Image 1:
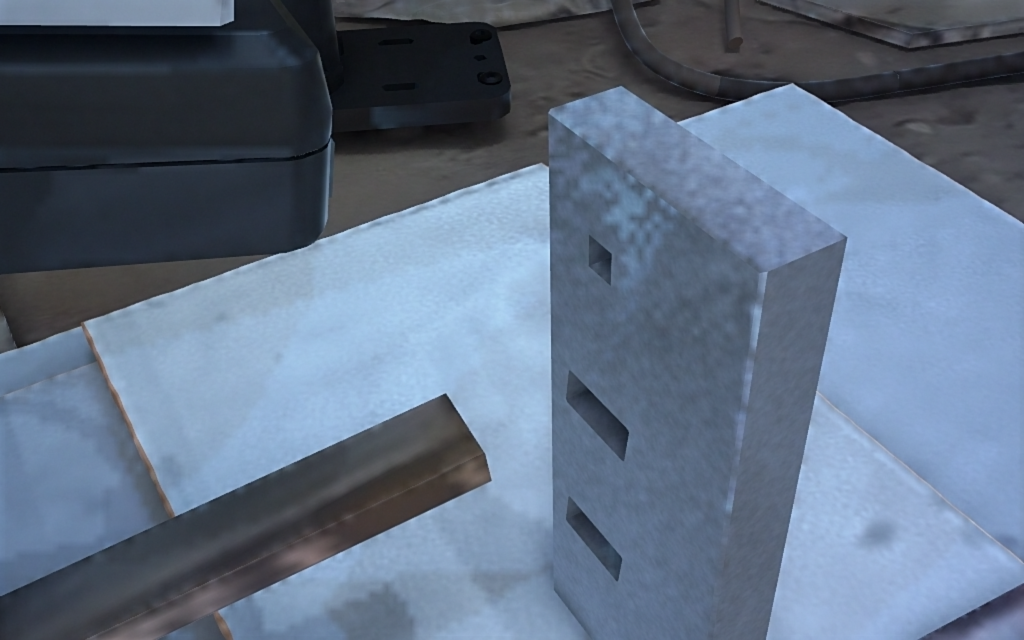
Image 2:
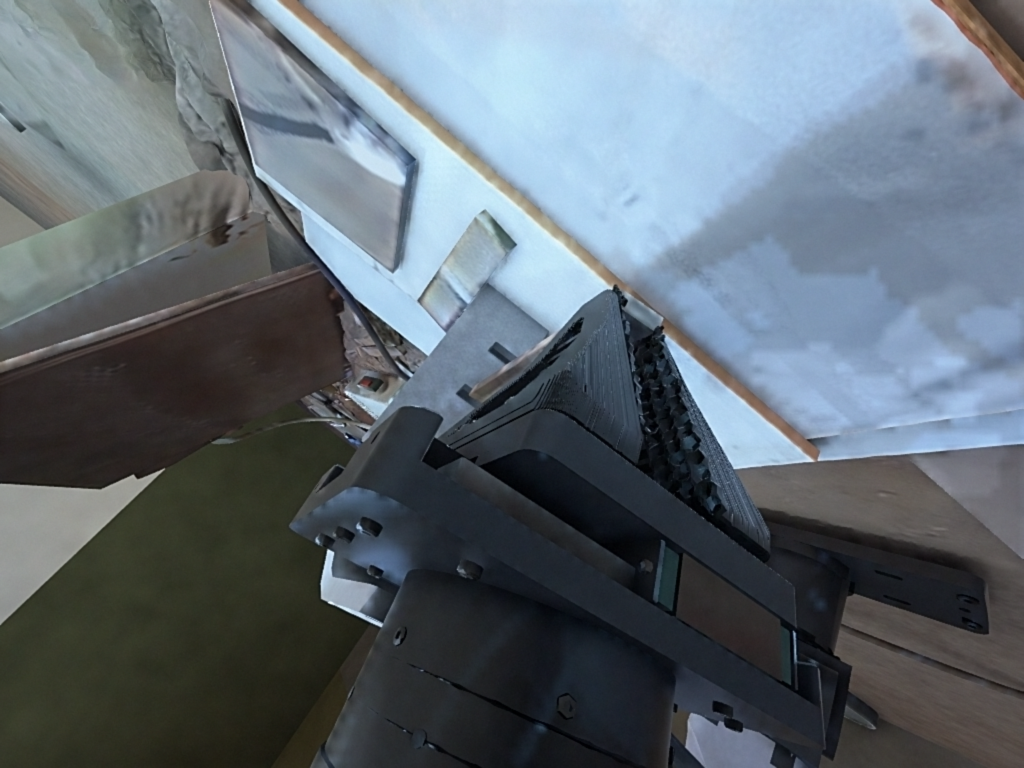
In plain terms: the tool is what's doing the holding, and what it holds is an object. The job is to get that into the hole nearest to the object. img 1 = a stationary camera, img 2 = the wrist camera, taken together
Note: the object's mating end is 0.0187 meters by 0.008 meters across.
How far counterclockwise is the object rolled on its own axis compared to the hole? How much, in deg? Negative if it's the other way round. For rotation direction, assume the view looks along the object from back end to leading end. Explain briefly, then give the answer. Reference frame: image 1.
Across its leading end, its midline runs from (464, 417) to (477, 451)
Matched to the hole, that would run from (465, 419) to (476, 449)
So it's rolled about 6° counterclockwise
Answer: 6
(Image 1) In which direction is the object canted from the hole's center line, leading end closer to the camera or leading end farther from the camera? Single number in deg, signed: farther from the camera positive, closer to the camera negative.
-13
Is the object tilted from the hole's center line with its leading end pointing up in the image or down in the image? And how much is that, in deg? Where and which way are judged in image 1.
Up, 1 degree
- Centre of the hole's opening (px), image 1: (596, 415)
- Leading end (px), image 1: (471, 434)
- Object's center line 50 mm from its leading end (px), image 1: (189, 565)
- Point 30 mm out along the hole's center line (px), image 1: (446, 483)
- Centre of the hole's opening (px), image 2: (473, 398)
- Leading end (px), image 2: (485, 399)
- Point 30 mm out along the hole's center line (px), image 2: (487, 384)
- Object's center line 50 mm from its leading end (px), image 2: (540, 367)
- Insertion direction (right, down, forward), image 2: [-0.33, 0.25, 0.91]
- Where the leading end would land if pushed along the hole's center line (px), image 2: (474, 407)
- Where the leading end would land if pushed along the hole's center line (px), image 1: (583, 384)
